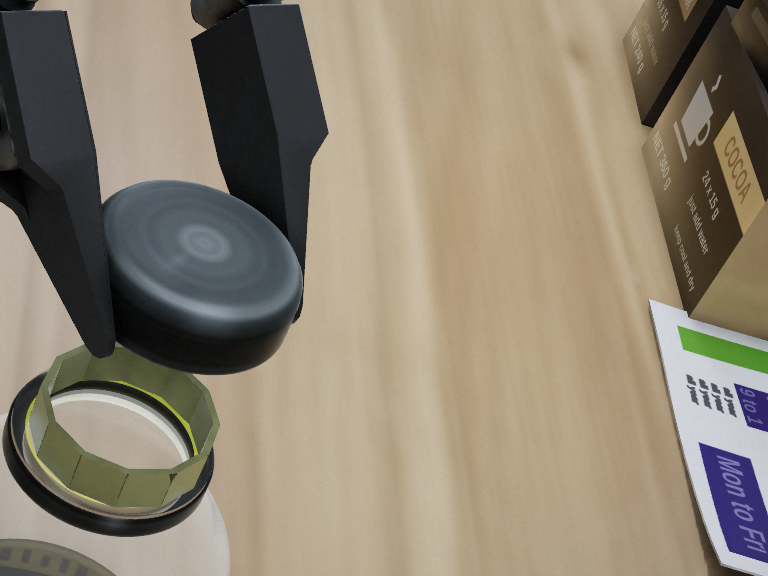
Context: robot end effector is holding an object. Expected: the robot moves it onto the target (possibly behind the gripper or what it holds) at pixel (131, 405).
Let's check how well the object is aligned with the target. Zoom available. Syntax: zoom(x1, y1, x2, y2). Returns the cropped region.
zoom(20, 180, 390, 550)
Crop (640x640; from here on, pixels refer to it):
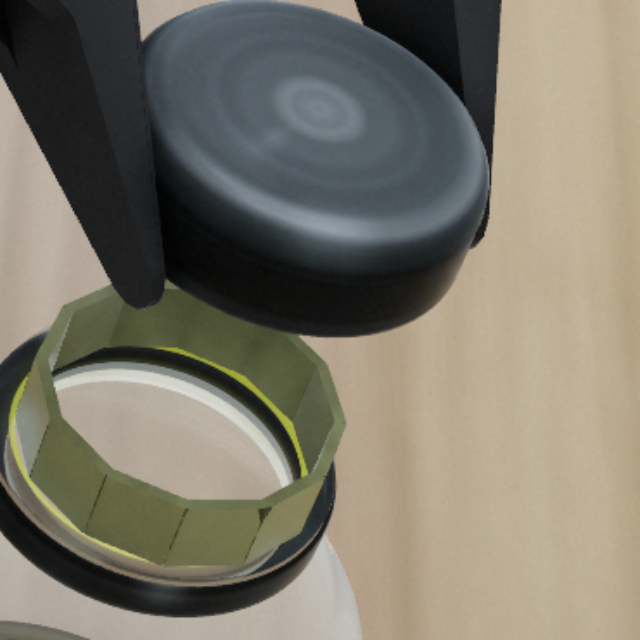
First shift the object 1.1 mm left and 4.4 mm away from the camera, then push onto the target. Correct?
Not yet. That move goes the wrong way. Move the object 1.1 mm left and 4.4 mm toward the camera. Then slide it straight on.
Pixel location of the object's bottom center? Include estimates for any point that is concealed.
(280,201)
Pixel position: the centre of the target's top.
(192,390)
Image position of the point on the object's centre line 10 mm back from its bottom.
(309,133)
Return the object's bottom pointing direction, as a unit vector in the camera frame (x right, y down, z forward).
[-0.38, 0.72, 0.59]
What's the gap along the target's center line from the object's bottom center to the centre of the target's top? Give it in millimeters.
26.3 mm
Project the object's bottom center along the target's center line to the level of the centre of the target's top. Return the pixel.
(212,368)
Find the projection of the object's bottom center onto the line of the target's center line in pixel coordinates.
(260,222)
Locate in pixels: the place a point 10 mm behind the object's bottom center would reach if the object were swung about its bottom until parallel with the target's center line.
(307,132)
